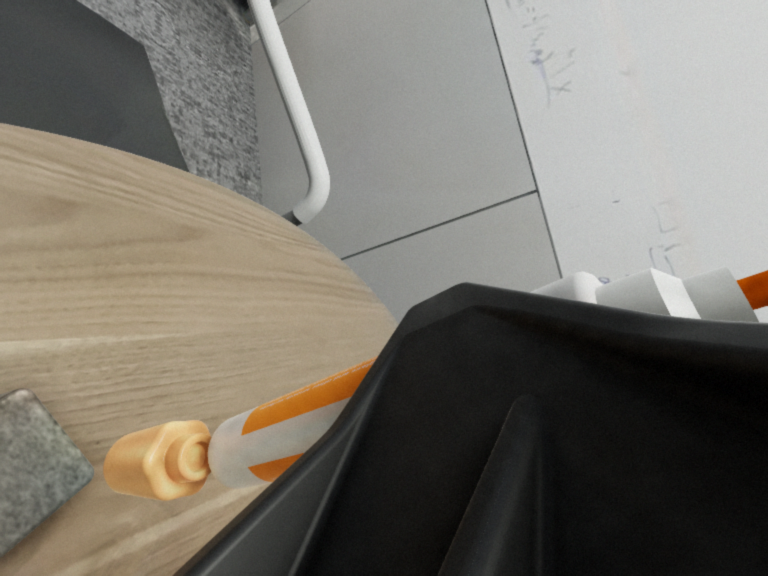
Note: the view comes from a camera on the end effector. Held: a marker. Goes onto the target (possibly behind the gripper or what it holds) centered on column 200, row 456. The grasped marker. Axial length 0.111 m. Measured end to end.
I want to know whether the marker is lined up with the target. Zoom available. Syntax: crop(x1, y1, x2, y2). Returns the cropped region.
crop(160, 310, 420, 570)
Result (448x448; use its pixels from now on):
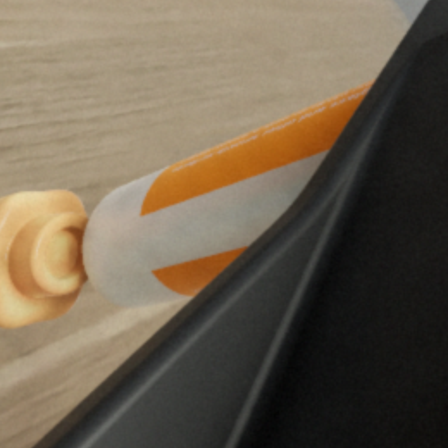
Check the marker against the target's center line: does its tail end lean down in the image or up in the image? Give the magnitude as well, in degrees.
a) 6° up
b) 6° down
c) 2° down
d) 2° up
a
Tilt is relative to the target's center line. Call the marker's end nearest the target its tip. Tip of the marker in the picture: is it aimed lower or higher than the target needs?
lower
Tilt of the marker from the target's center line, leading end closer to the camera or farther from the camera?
farther
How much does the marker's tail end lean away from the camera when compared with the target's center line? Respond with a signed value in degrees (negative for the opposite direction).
-12
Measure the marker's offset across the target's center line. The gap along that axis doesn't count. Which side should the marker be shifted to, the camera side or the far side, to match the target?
The camera side, 8.6 mm.
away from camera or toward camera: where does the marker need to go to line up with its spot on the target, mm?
toward camera, 8.6 mm
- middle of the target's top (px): [69, 252]
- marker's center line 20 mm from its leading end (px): [215, 219]
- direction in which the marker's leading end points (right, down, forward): [-0.71, 0.39, 0.58]
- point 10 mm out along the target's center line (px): [116, 249]
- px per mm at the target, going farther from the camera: 6.3
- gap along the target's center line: 4.4 mm
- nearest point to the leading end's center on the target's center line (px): [89, 251]
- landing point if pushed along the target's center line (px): [120, 244]
